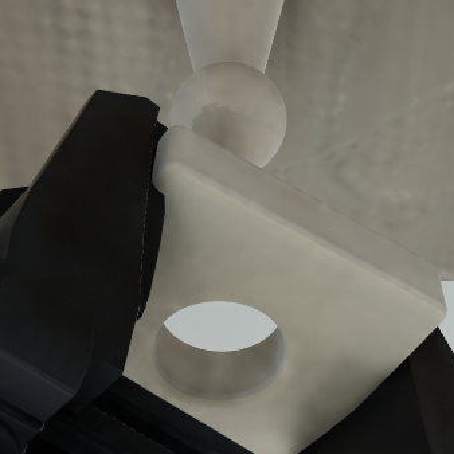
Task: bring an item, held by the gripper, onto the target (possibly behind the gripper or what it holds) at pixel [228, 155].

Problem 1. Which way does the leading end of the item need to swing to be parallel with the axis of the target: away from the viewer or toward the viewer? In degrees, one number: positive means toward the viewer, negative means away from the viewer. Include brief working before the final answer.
If it were straight, the item would be seen about 47° from end-on
It's seen about 42° from end-on
Its back end leans 47 - 42 = 5° toward the viewer, so its leading end points away from the viewer
Answer: 5
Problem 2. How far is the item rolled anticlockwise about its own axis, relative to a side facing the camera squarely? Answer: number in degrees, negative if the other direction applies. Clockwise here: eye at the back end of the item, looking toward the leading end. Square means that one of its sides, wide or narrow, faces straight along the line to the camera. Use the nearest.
-30
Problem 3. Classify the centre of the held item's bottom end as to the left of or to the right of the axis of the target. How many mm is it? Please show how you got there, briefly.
Leading end at (223, 303), target at (228, 155)
Gap along the axis ≈ 33.5 mm
Pushed straight on, it lands at (225, 155)
Its miss has a component of 3.1 px to the left
Scale that way ≈ 6.07 px/mm
Offset = 3.1 / 6.07 = 0.5 mm
Answer: left, 0.5 mm
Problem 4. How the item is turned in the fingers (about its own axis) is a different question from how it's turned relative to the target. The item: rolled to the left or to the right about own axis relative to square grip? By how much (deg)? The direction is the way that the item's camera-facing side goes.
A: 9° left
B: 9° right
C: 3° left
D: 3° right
A
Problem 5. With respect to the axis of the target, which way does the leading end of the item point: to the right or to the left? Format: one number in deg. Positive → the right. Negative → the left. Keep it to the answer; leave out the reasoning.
1
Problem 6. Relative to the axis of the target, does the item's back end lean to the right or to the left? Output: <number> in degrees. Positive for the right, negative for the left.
-1
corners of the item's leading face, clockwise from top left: (173, 116), (445, 261), (263, 452), (11, 344)
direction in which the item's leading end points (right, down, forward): [-0.03, -0.56, 0.83]
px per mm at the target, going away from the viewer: 4.7
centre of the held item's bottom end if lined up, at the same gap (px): (227, 303)
